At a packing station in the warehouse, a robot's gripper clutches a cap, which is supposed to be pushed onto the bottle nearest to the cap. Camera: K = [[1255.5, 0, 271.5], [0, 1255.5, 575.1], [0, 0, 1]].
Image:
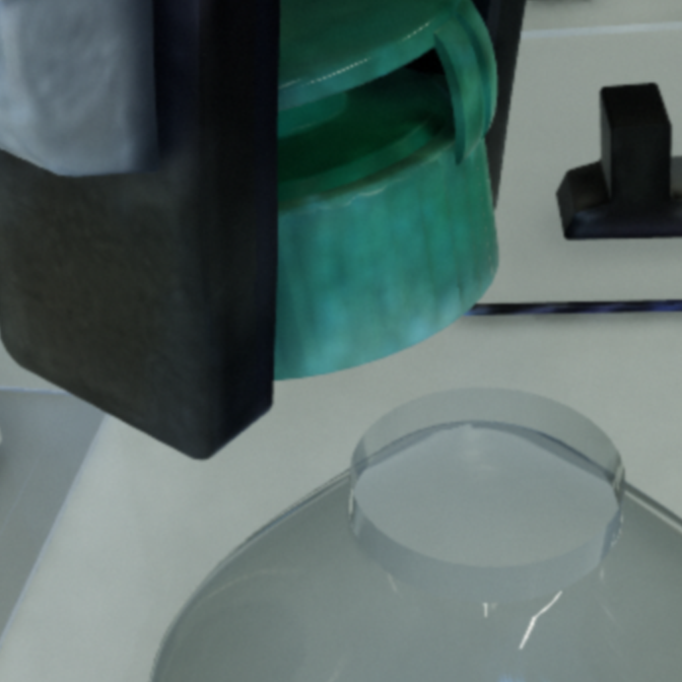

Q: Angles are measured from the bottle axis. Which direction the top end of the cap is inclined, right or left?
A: It is inclined to the left.

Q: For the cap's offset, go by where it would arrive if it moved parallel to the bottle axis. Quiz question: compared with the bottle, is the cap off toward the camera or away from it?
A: Away from it

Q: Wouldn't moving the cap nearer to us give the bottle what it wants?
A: Yes

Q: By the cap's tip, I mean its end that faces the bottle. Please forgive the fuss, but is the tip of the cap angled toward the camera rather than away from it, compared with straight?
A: Yes

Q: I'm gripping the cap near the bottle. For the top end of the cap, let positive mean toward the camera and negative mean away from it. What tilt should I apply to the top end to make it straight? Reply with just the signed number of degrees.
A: 6

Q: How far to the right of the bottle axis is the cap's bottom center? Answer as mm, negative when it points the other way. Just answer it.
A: -14

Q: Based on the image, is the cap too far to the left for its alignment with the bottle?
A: Yes

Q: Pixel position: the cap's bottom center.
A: [315, 286]

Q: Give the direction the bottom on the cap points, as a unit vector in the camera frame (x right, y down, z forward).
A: [0.21, 0.77, 0.61]

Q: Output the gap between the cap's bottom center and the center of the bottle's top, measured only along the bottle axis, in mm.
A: 19

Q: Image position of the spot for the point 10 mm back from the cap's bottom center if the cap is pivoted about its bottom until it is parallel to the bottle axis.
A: [309, 172]

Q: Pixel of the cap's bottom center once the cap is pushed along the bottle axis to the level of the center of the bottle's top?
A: [324, 462]
